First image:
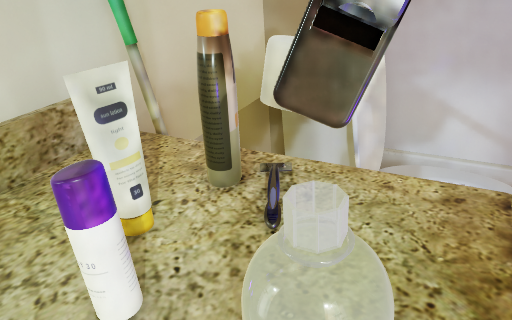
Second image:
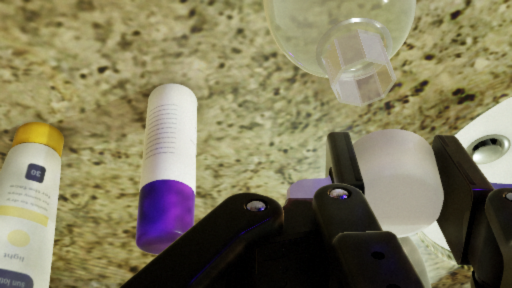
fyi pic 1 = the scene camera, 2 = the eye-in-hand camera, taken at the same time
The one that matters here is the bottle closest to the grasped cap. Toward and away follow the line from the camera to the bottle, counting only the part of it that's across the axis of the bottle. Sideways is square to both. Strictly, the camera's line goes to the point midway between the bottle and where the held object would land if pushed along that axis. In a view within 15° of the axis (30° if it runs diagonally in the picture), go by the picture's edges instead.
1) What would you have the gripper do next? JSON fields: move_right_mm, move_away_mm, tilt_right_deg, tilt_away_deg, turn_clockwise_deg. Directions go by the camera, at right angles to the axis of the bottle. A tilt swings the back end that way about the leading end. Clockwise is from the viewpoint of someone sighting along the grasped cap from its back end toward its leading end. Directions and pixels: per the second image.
{"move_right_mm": 0.4, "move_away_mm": -3.2, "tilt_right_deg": 5, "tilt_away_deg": 11, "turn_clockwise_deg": 0}
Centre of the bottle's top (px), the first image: [315, 196]
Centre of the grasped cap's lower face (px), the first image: [305, 104]
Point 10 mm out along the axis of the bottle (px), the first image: [315, 171]
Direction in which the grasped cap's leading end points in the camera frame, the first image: [-0.10, 0.94, 0.33]
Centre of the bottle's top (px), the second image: [363, 83]
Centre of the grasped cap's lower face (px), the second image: [387, 164]
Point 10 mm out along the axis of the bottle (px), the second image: [370, 103]
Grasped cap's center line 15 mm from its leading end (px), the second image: [394, 198]
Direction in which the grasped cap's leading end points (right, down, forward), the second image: [0.06, -0.64, 0.77]
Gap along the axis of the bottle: 33.8 mm
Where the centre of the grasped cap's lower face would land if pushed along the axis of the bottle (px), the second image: [364, 89]
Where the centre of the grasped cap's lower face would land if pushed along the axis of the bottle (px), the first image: [306, 197]
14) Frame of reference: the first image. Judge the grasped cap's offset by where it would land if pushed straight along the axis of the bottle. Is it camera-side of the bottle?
Yes.
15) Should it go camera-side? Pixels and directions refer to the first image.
No.
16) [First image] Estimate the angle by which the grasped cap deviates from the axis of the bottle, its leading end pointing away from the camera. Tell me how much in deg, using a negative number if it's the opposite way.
-8
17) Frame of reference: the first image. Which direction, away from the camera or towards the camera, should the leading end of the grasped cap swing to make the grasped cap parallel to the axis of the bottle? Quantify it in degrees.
Away, 8°
